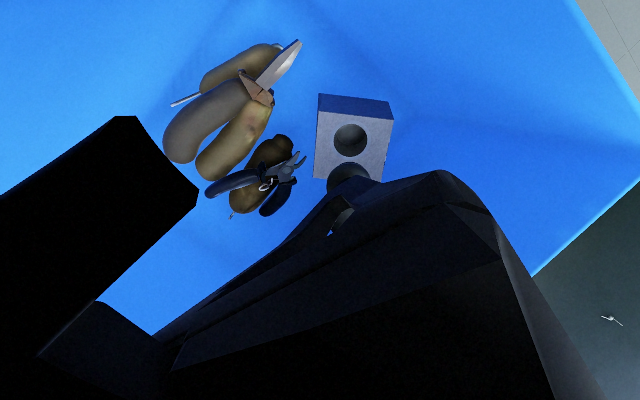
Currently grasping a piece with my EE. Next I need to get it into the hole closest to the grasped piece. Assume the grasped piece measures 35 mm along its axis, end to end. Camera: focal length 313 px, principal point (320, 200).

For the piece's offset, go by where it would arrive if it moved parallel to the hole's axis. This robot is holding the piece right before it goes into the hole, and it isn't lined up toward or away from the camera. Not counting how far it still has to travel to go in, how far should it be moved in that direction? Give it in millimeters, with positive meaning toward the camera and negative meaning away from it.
-7.0 mm
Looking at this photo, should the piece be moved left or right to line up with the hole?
It should be moved left.
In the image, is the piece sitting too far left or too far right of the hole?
Right
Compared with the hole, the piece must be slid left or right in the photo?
Left
